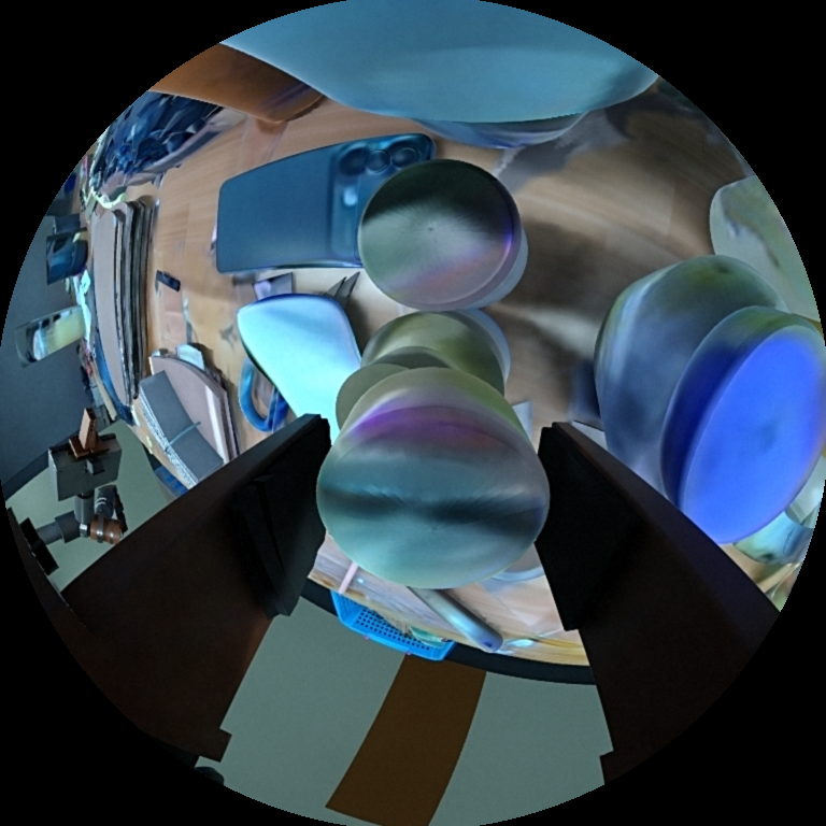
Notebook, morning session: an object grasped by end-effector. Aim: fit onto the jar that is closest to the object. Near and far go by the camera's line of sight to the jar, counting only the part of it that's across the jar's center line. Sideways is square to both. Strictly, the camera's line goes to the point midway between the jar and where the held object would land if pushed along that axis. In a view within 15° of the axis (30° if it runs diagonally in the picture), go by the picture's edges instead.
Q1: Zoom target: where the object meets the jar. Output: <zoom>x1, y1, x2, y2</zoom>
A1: <zoom>220, 250, 640, 670</zoom>
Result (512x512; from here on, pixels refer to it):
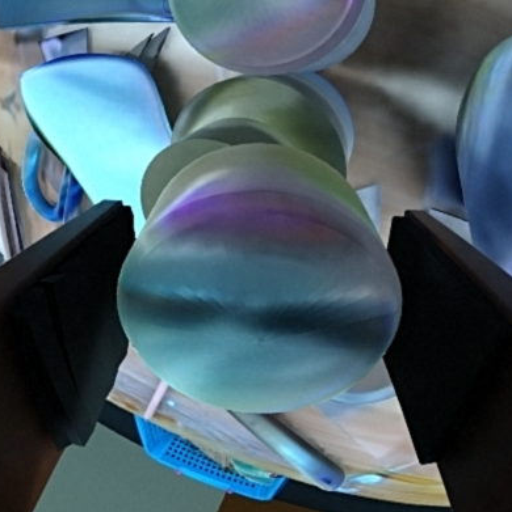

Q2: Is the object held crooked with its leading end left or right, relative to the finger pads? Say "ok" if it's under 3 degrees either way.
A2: ok

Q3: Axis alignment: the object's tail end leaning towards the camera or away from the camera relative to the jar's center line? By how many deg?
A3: 9 degrees towards

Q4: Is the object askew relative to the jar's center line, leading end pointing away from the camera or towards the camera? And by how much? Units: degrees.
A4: 9 degrees away

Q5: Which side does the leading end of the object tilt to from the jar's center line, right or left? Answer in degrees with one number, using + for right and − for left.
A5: -13

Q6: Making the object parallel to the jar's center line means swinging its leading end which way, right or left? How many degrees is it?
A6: 13 degrees right
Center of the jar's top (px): [211, 218]
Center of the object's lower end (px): [260, 259]
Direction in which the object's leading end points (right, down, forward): [0.08, -0.41, 0.91]
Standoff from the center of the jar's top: 7.3 mm
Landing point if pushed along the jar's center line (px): [269, 240]
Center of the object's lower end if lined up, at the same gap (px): [198, 234]
